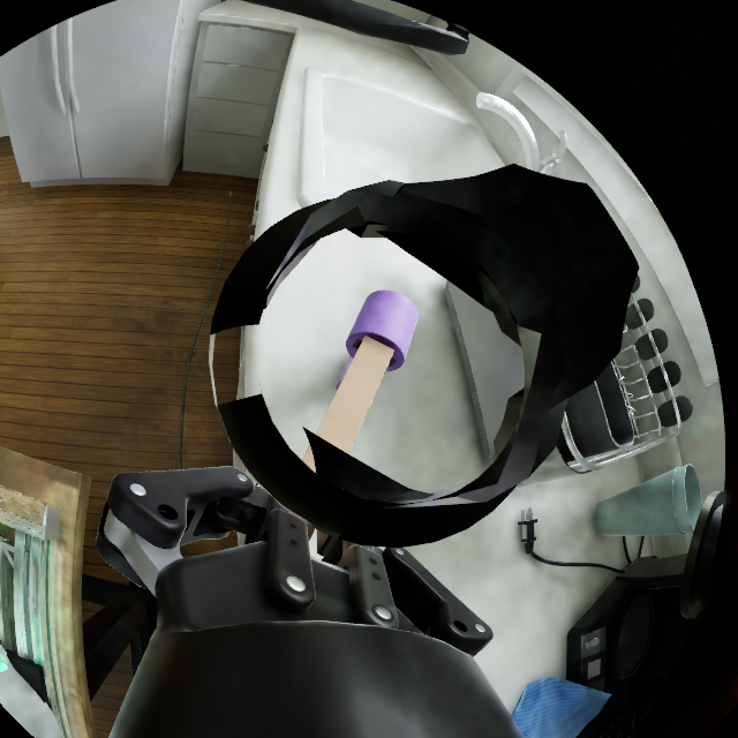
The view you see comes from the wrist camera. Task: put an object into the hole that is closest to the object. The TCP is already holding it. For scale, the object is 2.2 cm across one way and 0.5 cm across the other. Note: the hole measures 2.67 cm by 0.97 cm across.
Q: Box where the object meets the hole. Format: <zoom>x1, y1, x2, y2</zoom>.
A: <zoom>280, 260, 480, 460</zoom>
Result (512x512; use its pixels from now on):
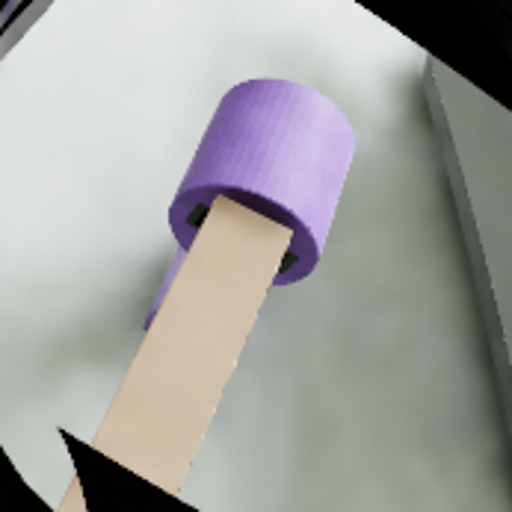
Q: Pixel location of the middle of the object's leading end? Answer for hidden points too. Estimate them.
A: (253, 217)
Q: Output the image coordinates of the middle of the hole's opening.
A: (241, 239)
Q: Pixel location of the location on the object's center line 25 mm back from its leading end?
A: (218, 290)
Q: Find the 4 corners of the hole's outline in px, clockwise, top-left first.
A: (206, 208), (290, 254), (275, 269), (193, 224)
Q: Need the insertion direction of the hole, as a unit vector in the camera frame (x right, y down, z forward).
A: [0.31, -0.79, 0.53]
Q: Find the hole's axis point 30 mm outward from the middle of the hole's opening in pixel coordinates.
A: (206, 327)
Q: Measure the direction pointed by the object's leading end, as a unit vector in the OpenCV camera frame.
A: [0.36, -0.77, 0.53]
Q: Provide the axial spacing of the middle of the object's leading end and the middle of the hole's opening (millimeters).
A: 1.9
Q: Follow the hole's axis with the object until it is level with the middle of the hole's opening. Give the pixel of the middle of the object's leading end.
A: (255, 211)
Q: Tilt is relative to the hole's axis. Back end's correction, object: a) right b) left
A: a
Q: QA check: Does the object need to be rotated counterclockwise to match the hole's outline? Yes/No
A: No
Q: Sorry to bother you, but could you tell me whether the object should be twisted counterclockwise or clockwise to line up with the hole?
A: Clockwise
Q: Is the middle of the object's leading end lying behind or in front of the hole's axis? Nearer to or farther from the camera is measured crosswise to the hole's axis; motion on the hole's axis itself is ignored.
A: in front
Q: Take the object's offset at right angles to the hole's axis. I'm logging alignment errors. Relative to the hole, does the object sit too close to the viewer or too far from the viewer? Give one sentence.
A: It sits too close to the viewer.
